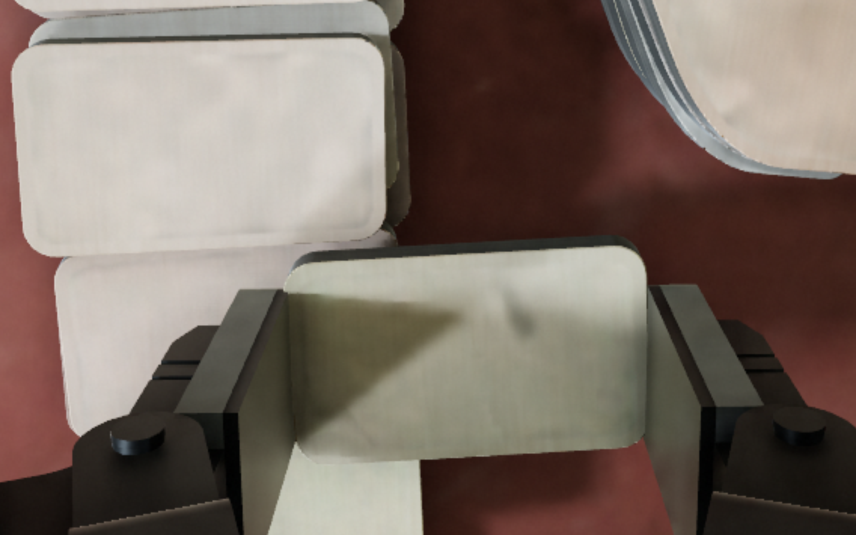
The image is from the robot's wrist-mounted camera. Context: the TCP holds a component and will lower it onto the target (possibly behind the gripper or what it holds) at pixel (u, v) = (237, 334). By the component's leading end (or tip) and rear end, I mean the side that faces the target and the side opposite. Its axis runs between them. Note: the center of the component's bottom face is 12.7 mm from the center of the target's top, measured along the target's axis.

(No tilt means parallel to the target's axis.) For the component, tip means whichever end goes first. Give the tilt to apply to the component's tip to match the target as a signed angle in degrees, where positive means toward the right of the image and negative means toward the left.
-9°

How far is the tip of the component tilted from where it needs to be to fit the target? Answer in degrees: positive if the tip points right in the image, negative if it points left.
+9°

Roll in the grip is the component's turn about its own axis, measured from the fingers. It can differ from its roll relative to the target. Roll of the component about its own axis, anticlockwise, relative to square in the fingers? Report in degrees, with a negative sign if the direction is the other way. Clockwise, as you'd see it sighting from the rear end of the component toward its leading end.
3

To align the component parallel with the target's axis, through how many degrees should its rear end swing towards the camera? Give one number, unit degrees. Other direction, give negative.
-2

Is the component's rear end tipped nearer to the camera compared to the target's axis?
Yes

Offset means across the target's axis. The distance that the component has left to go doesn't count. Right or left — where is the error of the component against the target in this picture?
Right

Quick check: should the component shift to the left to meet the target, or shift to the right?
It should shift to the left.

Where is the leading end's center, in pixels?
(469, 342)

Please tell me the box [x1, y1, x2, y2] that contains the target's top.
[48, 222, 409, 449]

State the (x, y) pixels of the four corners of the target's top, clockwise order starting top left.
(48, 255), (399, 222), (409, 407), (72, 449)

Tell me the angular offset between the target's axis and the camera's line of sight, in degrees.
24 degrees

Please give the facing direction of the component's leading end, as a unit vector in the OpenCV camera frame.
[-0.03, -0.17, 0.98]

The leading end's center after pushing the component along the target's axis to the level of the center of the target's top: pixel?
(455, 305)

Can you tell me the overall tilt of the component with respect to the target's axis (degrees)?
9 degrees
